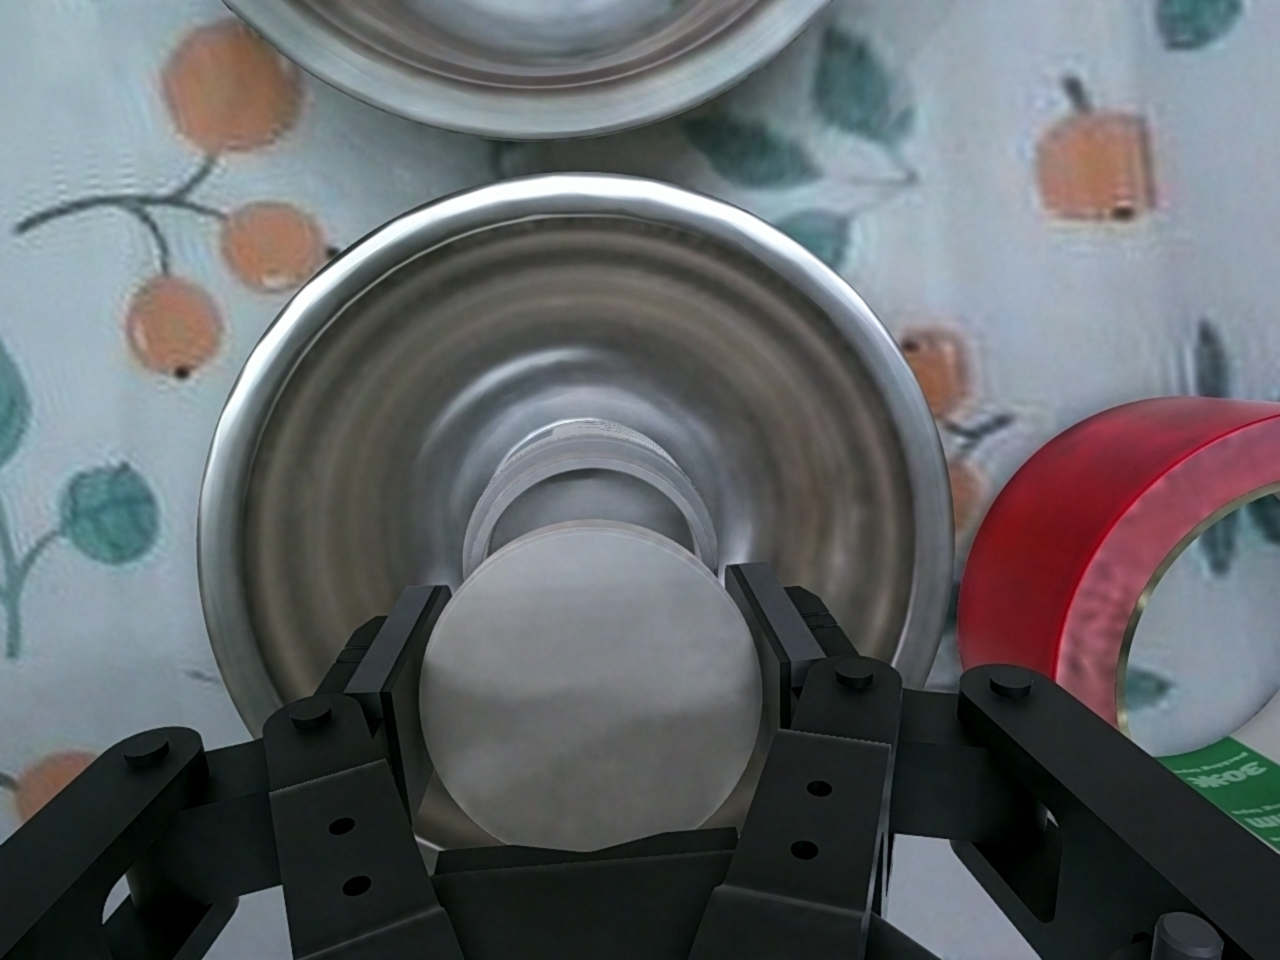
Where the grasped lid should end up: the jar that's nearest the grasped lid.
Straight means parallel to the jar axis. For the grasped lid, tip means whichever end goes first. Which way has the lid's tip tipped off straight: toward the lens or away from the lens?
Away from the lens, by 5°.

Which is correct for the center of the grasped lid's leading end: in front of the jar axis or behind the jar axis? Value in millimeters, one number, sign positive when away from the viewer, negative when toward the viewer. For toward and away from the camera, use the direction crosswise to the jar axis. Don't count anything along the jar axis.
+12.3

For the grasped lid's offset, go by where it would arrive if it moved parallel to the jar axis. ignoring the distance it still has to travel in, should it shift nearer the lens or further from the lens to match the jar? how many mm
nearer the lens, 12.3 mm

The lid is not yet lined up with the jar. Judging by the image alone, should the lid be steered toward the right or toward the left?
Toward the right

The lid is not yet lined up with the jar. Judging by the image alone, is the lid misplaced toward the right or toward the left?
Toward the left

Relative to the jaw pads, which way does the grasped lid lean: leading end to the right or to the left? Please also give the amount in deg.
0°

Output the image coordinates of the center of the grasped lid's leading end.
(592, 676)

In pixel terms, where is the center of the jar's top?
(592, 578)

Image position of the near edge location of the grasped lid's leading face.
(584, 519)

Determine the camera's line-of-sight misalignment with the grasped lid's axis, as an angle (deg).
15

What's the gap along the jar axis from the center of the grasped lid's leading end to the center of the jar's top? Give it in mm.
Can't tell exactly from nearly end-on: about 7 to 25 mm. A side view would settle it.

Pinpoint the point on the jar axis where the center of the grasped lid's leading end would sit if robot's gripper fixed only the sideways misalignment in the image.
(594, 602)

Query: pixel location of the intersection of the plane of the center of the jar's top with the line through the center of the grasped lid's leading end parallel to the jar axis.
(591, 647)
